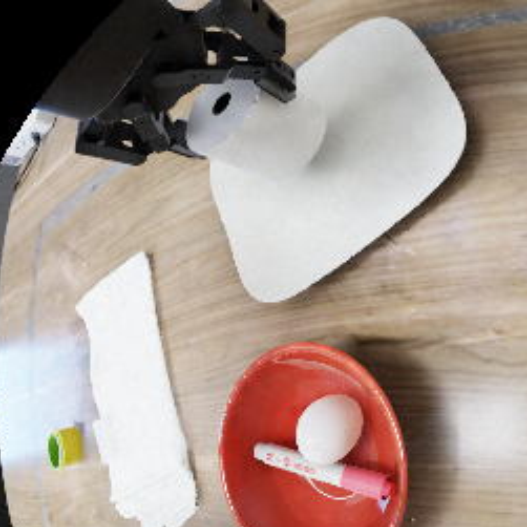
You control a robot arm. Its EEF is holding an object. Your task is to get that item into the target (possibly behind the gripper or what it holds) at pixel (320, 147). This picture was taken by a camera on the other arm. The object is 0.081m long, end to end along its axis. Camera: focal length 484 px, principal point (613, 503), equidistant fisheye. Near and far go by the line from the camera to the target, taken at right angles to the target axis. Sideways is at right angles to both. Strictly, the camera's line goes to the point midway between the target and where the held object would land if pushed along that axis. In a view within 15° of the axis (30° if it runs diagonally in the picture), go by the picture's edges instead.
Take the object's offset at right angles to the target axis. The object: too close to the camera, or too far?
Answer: Too far
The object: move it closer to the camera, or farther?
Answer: Closer
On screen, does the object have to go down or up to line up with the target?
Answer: Up
